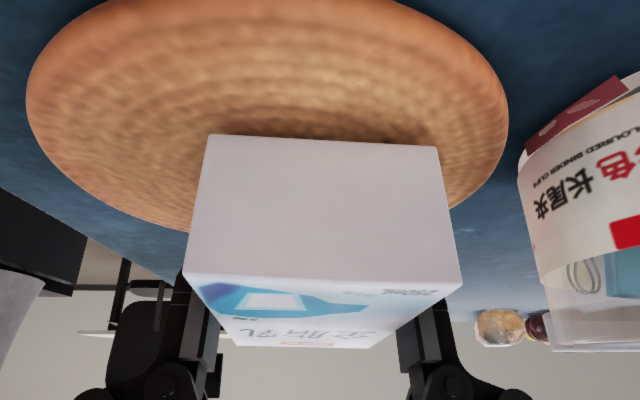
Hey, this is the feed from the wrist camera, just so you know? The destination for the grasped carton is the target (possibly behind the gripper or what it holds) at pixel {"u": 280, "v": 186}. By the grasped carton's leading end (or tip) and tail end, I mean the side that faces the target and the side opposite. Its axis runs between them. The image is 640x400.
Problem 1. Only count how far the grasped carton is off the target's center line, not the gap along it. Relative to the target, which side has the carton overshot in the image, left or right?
Right

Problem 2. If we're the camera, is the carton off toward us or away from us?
away from us

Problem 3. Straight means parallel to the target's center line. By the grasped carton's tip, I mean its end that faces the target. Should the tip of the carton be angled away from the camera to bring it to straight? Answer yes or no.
no
